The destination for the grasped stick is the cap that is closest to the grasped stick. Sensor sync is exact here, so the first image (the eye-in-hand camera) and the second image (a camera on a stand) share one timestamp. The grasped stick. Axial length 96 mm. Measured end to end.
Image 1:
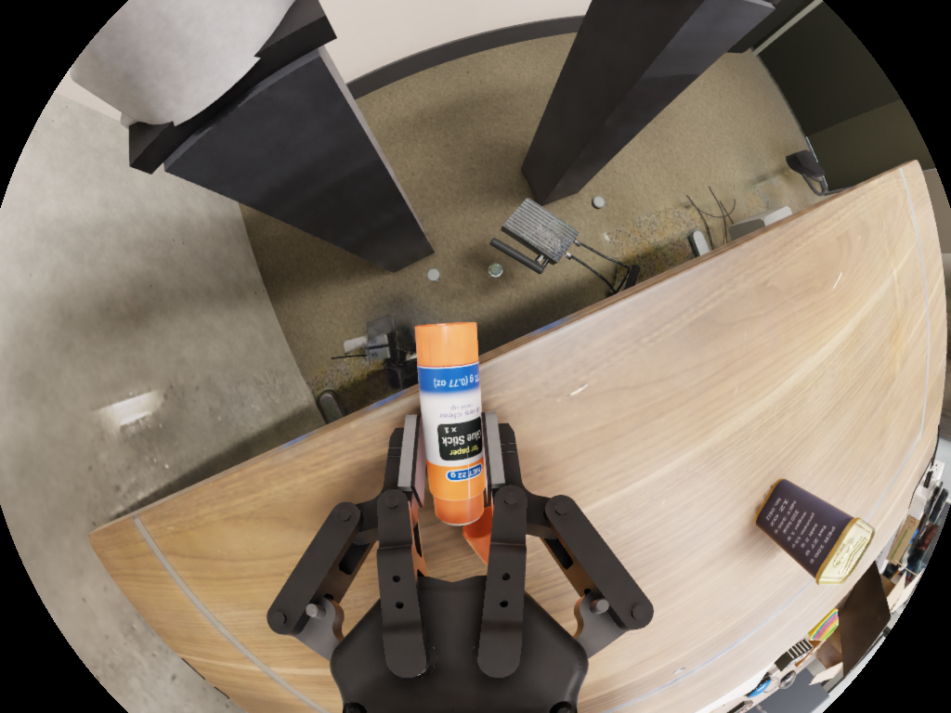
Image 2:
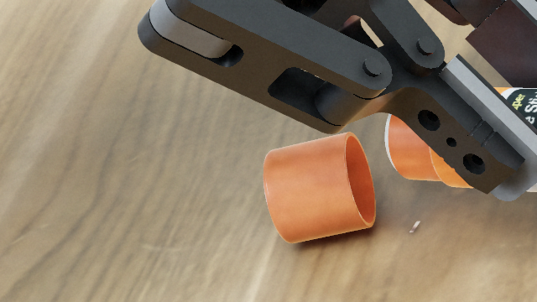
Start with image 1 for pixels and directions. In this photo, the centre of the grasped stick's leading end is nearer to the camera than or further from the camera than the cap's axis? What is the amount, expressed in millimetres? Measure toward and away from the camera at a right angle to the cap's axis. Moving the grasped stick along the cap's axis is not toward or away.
nearer, 5.2 mm
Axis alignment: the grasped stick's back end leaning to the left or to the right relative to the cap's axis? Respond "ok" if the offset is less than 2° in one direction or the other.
right
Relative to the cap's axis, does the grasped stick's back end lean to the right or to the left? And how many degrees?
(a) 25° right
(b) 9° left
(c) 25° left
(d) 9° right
a
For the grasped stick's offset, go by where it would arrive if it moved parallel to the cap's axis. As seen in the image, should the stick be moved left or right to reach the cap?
Right
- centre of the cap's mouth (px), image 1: (483, 521)
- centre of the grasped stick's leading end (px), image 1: (459, 514)
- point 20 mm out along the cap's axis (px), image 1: (465, 495)
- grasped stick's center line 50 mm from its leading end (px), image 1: (452, 423)
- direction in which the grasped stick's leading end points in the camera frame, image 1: [0.05, 0.99, 0.13]
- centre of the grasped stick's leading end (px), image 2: (406, 134)
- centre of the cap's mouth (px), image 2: (360, 179)
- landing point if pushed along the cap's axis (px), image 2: (354, 146)
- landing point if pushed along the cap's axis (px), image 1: (474, 534)
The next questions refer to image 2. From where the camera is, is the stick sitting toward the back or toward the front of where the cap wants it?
back
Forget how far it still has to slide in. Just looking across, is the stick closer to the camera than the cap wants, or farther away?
farther away
